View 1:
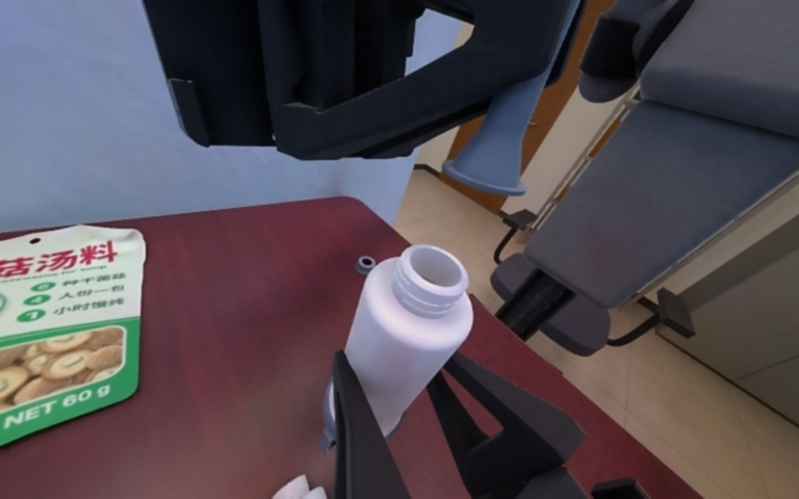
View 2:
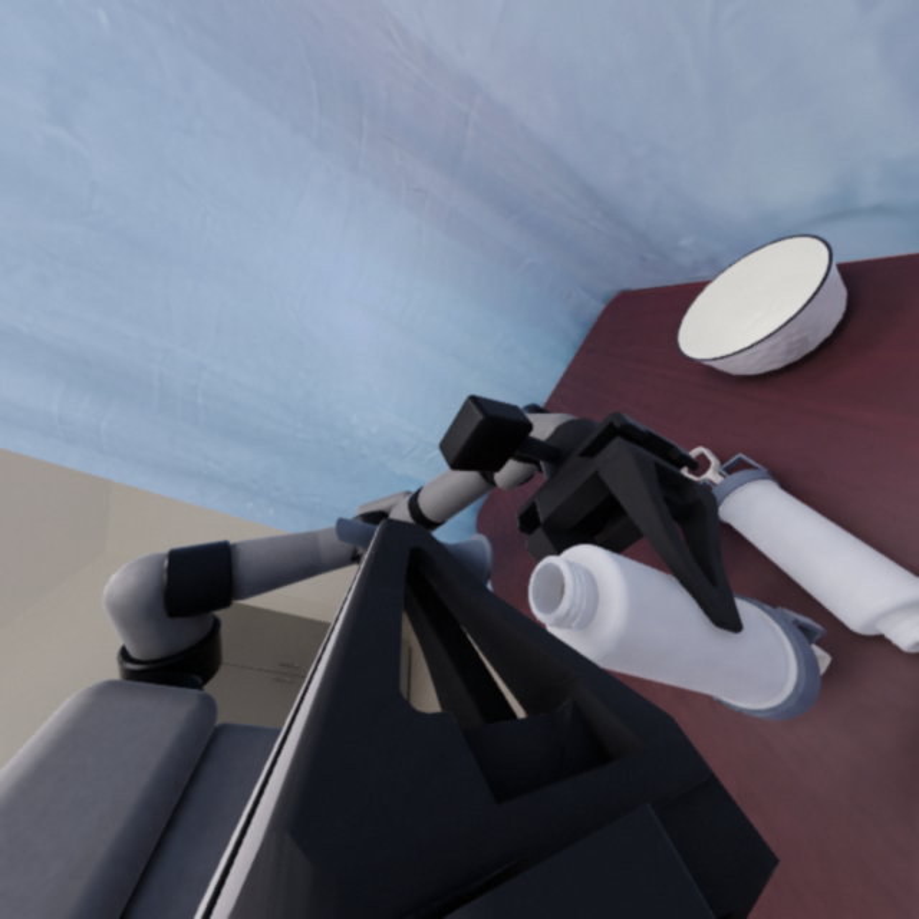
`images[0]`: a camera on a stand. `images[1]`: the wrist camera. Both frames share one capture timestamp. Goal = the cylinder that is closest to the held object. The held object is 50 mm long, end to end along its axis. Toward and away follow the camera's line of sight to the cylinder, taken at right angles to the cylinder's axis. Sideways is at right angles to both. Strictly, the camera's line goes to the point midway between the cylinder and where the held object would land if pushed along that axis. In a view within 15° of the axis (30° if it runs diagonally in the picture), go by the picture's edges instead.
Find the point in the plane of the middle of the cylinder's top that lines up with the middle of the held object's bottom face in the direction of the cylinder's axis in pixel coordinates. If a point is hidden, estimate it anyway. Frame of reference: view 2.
(546, 588)
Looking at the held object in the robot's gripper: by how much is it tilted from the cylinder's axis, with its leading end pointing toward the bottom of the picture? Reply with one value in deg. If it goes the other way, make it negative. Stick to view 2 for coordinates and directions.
-1.7
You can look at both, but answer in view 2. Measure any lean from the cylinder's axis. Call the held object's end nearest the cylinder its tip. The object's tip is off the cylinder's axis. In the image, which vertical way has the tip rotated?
Up
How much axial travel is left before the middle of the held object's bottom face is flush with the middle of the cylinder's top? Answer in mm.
32.1 mm
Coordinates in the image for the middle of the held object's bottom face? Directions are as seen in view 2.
(474, 566)
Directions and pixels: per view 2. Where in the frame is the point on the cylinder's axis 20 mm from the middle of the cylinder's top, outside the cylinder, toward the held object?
(503, 573)
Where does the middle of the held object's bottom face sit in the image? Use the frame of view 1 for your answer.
(482, 178)
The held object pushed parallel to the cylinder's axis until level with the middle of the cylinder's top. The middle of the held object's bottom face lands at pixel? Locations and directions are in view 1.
(436, 265)
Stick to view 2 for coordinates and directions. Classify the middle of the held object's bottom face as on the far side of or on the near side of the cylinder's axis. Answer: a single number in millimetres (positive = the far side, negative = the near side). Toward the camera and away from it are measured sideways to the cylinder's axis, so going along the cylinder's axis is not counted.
0.2
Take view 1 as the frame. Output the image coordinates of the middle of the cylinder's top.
(436, 265)
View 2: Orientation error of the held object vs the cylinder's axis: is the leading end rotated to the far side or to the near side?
far side
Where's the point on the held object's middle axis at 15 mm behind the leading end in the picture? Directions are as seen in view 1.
(508, 114)
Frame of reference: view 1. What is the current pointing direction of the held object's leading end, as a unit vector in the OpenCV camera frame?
[-0.21, 0.80, 0.56]
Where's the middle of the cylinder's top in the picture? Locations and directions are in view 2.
(547, 587)
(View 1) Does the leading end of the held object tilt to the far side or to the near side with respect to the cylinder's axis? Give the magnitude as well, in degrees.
near side, 0.3°
